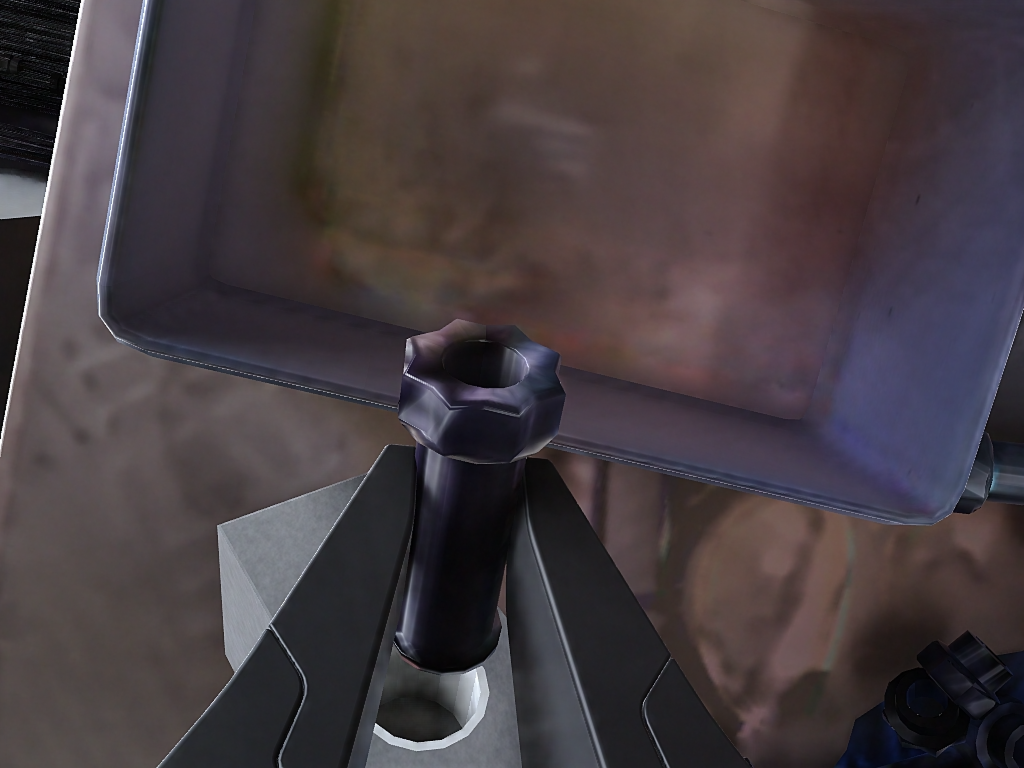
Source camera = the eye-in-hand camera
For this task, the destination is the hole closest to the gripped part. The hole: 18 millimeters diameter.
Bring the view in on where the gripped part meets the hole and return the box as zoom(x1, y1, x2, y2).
zoom(130, 218, 680, 768)
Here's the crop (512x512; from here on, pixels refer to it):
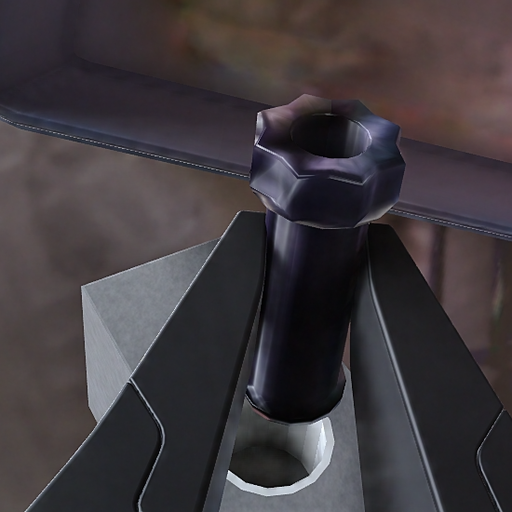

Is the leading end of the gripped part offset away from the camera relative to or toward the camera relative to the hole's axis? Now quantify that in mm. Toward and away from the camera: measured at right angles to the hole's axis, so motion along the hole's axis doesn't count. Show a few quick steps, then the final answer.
Leading end at (291, 385), hole at (271, 437)
Gap along the axis ≈ 18.4 mm
Pushed straight in, it lands at (280, 451)
Its miss has a component of 13.2 px toward the camera
Scale that way ≈ 5.42 px/mm
Offset = 13.2 / 5.42 = 2.4 mm
Final answer: toward, 2.4 mm

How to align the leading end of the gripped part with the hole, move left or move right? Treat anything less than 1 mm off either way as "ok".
left

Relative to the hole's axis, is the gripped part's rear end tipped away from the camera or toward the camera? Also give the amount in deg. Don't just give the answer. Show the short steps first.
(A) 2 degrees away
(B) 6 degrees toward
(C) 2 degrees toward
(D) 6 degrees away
Leading end at (291, 385)
30 mm back along its center line: (315, 232)
If it were straight, that would be at (315, 249)
The difference has a component of 16.7 px away from the camera
At about 5.51 px/mm, that's 16.7 / 5.51 = 3.0 mm
Its rear end leans asin(3.0 / 30) = 6° that way, so its leading end points toward the camera
Final answer: D
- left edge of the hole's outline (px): (216, 428)
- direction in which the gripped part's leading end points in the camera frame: [-0.14, 0.81, 0.57]
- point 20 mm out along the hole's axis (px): (282, 363)
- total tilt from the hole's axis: 6 degrees
